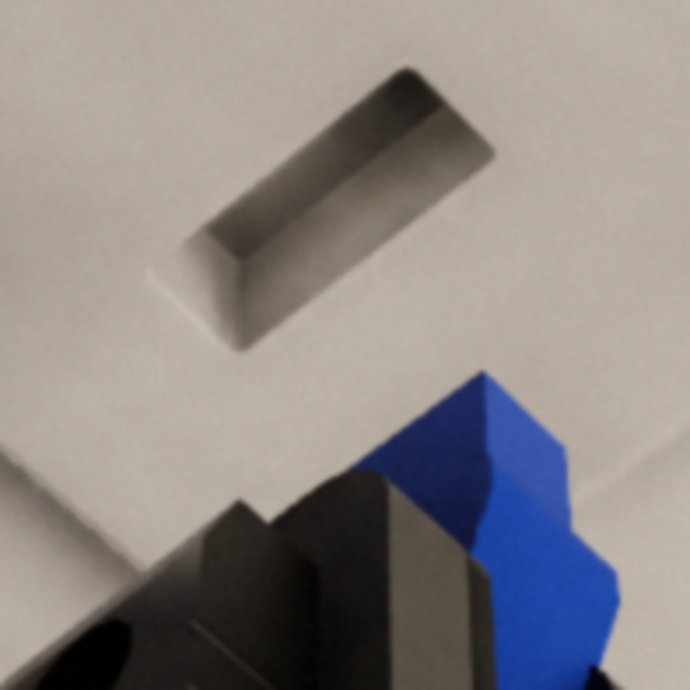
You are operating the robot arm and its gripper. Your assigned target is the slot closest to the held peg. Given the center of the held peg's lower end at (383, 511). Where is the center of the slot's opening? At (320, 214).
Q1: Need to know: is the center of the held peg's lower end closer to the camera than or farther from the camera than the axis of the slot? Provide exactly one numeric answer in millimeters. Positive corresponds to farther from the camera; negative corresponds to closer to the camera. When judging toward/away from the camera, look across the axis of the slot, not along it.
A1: 2

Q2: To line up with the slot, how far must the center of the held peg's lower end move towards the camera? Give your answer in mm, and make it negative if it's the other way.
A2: 2

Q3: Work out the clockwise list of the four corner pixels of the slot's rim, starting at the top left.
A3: (145, 272), (406, 64), (498, 155), (238, 357)

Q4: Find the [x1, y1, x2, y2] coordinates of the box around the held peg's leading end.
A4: [205, 369, 567, 645]

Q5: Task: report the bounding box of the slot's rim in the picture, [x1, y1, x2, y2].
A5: [145, 64, 498, 357]

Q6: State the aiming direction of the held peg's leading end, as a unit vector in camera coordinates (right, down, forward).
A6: [0.01, -0.58, 0.81]

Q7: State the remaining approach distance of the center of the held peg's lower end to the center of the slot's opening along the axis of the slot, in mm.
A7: 26 mm

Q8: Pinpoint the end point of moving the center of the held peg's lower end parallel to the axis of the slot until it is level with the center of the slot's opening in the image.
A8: (378, 245)
